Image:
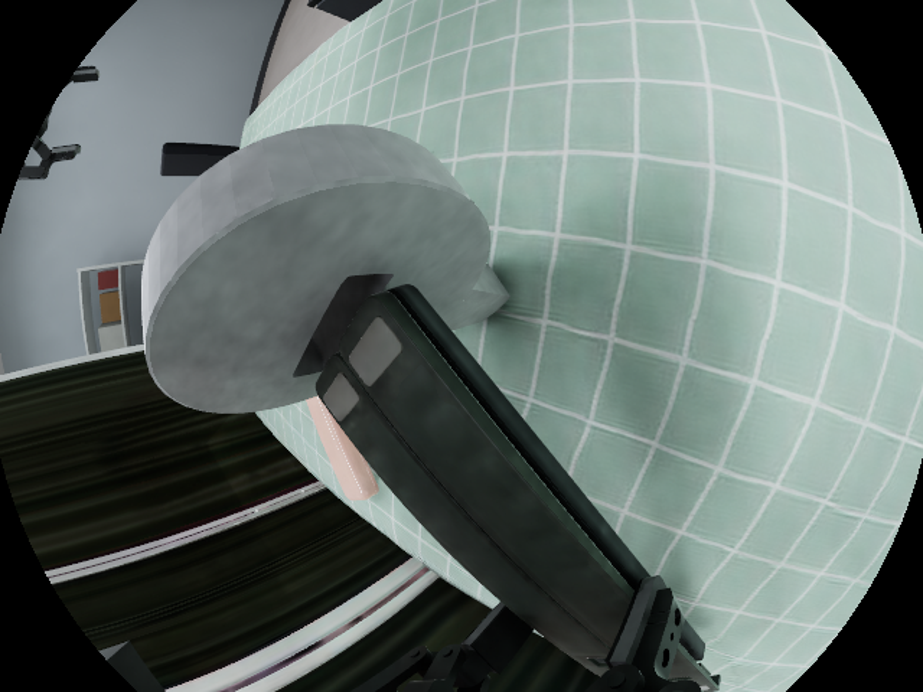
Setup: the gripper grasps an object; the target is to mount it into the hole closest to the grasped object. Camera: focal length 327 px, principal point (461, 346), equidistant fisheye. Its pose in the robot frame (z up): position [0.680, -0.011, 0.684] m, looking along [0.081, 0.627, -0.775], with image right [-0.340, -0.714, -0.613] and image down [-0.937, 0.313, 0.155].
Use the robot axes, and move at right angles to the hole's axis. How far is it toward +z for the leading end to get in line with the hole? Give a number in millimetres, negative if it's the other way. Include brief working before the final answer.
Move to the right ≈ -4.7 mm, along [0.13, -0.54, -0.83]
Move away from the viewer ≈ 3.5 mm, along [-0.20, 0.81, -0.56]
z: -4.7 × -0.83 + 3.5 × -0.56 = 1.9 mm
Final answer: 1.9

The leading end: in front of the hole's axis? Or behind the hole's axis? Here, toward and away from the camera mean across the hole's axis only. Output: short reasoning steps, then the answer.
Leading end at (351, 340), hole at (333, 333)
Gap along the axis ≈ 6.8 mm
Pushed straight in, it lands at (343, 324)
Its miss has a component of 4.4 px toward the viewer
Scale that way ≈ 1.25 px/mm
Offset = 4.4 / 1.25 = 3.5 mm
Final answer: In front

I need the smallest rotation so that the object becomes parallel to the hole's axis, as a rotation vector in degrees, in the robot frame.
[-3, 12, -1]

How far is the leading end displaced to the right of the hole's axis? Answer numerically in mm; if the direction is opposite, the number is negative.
4.7

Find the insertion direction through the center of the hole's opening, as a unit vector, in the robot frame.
[0.97, 0.24, 0.00]

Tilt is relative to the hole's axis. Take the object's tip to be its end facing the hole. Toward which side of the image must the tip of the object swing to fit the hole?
Right

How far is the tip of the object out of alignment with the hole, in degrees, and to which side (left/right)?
10 degrees, left

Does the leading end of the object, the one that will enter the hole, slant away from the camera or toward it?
toward

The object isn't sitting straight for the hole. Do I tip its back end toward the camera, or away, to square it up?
Toward

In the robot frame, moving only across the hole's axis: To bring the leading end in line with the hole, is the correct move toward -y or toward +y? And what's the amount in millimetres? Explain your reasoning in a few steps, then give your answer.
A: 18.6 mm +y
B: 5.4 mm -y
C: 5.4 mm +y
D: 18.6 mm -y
Move to the right ≈ -4.7 mm, along [0.13, -0.54, -0.83]
Move away from the viewer ≈ 3.5 mm, along [-0.20, 0.81, -0.56]
y: -4.7 × -0.54 + 3.5 × 0.81 = 5.4 mm
Final answer: C

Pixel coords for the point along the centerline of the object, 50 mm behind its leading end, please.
(443, 459)

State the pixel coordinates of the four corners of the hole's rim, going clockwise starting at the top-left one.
(346, 274), (395, 273), (326, 370), (290, 378)

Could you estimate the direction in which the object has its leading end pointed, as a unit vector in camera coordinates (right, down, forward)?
[-0.62, -0.78, 0.07]

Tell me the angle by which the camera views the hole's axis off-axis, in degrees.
65 deg

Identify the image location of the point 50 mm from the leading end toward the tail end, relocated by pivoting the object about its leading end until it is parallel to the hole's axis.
(422, 476)

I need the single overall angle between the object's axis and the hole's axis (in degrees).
12 deg
